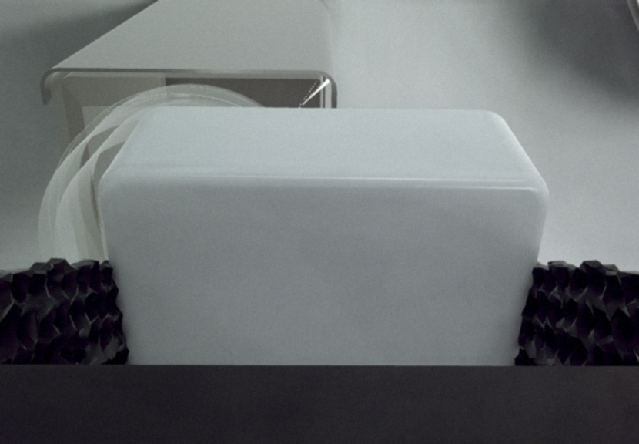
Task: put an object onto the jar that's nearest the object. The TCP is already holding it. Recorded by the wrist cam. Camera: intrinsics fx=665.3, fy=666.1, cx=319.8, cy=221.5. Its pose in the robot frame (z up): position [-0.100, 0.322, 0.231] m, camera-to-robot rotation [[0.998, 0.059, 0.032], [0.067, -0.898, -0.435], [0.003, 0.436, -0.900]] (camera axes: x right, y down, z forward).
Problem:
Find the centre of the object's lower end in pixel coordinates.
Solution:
(321, 265)
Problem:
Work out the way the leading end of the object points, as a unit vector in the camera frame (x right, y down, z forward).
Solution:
[0.01, -0.49, 0.87]
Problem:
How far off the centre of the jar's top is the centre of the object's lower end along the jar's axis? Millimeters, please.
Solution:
5 mm
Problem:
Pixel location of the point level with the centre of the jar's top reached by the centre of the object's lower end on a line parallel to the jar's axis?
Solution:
(321, 252)
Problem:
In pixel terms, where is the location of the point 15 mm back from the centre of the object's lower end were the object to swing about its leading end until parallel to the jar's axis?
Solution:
(322, 311)
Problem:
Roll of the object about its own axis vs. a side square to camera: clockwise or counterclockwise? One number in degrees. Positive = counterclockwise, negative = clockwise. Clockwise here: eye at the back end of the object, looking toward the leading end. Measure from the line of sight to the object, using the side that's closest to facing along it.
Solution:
0
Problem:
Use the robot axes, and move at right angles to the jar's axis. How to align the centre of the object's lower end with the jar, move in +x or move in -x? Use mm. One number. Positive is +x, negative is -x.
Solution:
-26
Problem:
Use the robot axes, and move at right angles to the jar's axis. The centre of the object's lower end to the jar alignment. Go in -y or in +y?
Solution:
-y
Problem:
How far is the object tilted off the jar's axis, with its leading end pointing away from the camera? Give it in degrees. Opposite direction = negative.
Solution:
-4
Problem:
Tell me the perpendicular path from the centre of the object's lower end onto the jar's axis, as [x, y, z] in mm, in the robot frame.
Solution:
[-26.5, -1.8, 0.0]
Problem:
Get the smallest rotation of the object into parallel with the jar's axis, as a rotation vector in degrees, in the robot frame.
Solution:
[-4, 0, 0]
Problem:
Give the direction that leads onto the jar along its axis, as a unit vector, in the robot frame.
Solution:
[0.00, 0.00, -1.00]
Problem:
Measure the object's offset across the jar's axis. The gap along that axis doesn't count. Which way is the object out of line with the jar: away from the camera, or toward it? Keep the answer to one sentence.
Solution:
It is out of line toward the camera.
